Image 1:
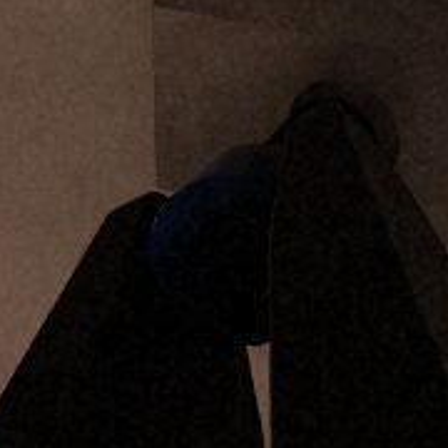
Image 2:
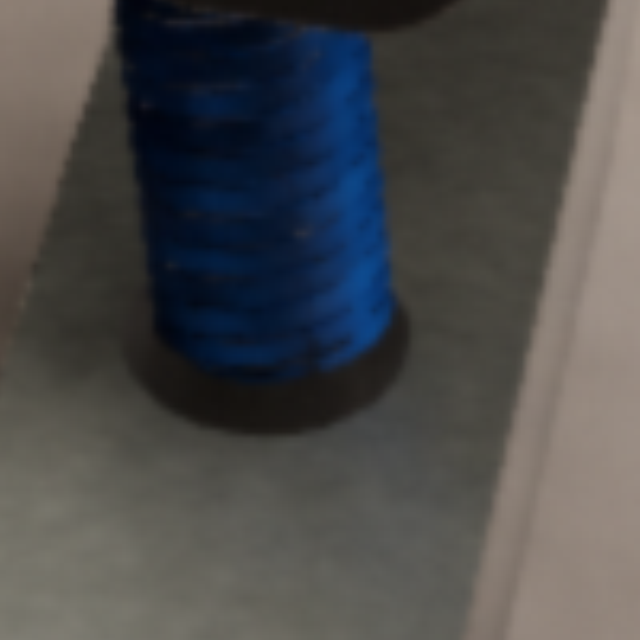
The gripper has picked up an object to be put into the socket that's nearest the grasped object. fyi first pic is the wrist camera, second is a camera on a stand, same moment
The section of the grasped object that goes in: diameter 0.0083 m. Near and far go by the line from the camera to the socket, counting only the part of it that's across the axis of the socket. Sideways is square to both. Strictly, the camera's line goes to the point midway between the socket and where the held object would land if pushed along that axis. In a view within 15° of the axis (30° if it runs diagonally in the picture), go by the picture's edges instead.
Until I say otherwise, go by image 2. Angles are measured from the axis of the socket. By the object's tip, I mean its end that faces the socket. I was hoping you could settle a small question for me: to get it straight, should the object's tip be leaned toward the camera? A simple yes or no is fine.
No
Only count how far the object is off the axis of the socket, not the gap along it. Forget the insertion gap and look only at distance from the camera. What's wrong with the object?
Too close to the camera.
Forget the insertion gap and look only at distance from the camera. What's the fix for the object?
Move it away from the camera.
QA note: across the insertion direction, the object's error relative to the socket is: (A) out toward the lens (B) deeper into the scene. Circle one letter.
A
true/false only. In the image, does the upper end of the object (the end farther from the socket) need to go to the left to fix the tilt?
false
